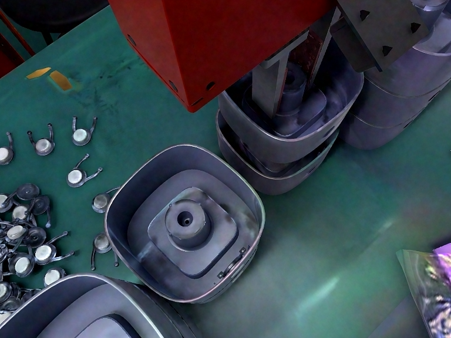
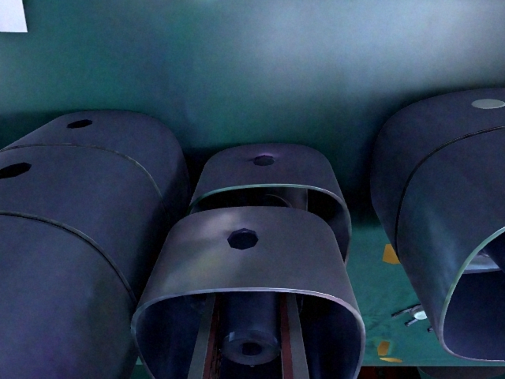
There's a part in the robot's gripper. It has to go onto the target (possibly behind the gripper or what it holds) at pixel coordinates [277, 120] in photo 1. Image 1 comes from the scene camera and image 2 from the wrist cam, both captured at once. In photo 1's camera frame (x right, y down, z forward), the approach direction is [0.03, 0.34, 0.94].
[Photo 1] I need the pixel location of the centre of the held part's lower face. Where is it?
x=281, y=104

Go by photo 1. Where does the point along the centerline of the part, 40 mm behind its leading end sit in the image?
x=288, y=75

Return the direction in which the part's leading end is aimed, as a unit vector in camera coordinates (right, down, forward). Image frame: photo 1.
[0.03, 0.31, 0.95]

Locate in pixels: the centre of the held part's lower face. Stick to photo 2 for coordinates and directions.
x=252, y=272

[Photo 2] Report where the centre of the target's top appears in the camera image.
x=267, y=252

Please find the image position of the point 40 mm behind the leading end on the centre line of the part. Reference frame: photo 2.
x=249, y=355

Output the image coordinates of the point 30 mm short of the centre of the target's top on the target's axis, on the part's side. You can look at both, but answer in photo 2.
x=267, y=305

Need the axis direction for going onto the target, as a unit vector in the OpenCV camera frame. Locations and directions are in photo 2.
[0.04, -0.56, 0.83]

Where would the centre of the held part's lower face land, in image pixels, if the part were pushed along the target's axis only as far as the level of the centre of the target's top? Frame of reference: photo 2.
x=253, y=259

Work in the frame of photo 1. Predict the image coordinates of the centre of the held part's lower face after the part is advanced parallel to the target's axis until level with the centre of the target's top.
x=280, y=110

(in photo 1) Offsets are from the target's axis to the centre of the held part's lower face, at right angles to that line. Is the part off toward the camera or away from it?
away

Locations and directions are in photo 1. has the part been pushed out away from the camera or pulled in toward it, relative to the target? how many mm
pushed out away from the camera, 9 mm

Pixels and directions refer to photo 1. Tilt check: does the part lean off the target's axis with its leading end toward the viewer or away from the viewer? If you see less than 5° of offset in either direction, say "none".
none

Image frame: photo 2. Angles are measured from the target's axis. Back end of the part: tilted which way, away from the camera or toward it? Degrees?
Toward the camera, 2°

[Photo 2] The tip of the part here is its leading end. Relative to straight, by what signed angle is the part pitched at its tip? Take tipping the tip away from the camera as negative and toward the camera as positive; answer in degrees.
-2°
